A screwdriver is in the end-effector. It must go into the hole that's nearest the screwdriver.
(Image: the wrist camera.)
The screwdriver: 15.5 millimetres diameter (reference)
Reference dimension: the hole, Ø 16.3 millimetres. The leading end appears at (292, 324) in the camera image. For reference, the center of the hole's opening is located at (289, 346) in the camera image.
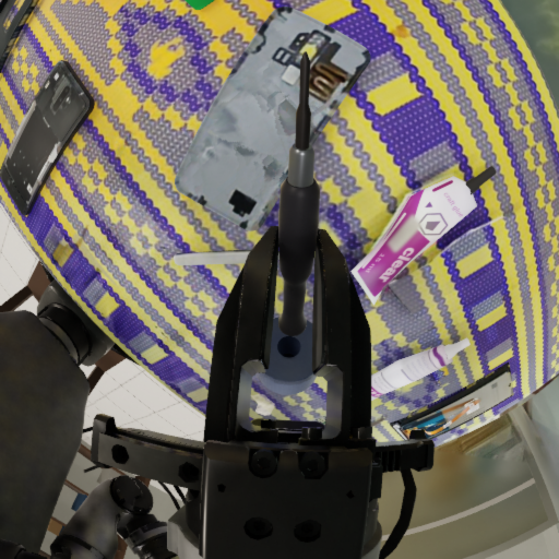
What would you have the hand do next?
Shift the screwdriver 0.7 mm to the left and 4.4 mm away from the viewer. Then guide it straight in.
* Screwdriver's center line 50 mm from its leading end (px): (296, 266)
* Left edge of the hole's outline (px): (277, 345)
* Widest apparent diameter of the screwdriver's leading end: 28 px
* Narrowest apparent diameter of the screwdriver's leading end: 24 px
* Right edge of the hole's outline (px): (300, 347)
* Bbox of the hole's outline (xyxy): [277, 336, 300, 357]
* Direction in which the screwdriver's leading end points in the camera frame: [0.01, 0.61, 0.79]
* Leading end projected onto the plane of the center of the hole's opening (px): (289, 352)
